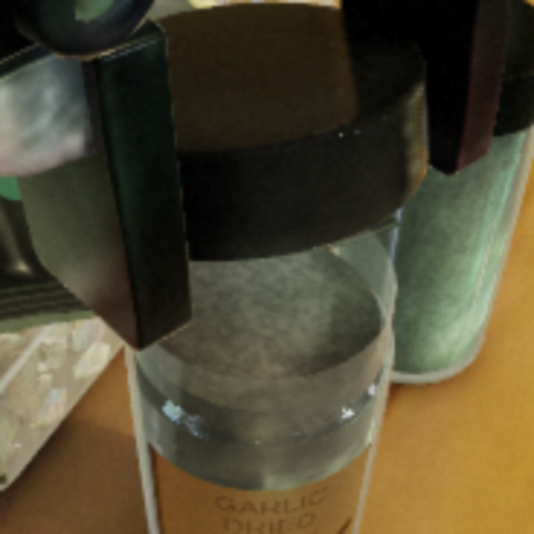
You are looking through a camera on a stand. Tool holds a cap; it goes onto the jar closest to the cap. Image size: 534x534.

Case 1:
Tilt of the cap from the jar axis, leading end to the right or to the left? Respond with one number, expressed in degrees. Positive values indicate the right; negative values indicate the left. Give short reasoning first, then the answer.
Leading end at (244, 159)
10 mm back along its center line: (235, 86)
If it were straight, that would be at (244, 93)
The difference has a component of 9.0 px to the left
At about 8.6 px/mm, that's 9.0 / 8.6 = 1.0 mm
Its rear end leans asin(1.0 / 10) = 6° that way, so its leading end points to the right
So: 6
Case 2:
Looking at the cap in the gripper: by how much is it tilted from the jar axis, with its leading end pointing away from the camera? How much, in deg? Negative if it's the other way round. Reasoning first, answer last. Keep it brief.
Leading end at (244, 159)
10 mm back along its center line: (235, 86)
If it were straight, that would be at (244, 93)
The difference has a component of 7.3 px further from the camera
At about 4.68 px/mm, that's 7.3 / 4.68 = 1.6 mm
Its rear end leans asin(1.6 / 10) = 9° that way, so its leading end points nearer to the camera
So: -9
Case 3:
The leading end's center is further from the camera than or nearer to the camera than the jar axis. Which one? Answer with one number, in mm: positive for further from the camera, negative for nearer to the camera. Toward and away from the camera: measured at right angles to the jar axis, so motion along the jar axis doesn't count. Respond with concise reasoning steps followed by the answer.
Leading end at (244, 159), jar at (260, 314)
Gap along the axis ≈ 33.4 mm
Pushed straight on, it lands at (244, 339)
Its miss has a component of 24.8 px nearer to the camera
Scale that way ≈ 4.95 px/mm
Offset = 24.8 / 4.95 = 5.0 mm
So: -5.0
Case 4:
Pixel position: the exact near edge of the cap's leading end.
(238, 263)
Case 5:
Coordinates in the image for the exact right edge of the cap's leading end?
(426, 149)
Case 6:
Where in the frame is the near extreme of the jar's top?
(259, 412)
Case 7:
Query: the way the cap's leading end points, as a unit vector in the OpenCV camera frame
[0.16, 0.69, 0.71]
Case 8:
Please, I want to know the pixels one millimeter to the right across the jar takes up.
6.6
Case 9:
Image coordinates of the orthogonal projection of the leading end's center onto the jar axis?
(264, 136)
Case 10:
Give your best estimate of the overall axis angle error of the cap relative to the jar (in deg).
11
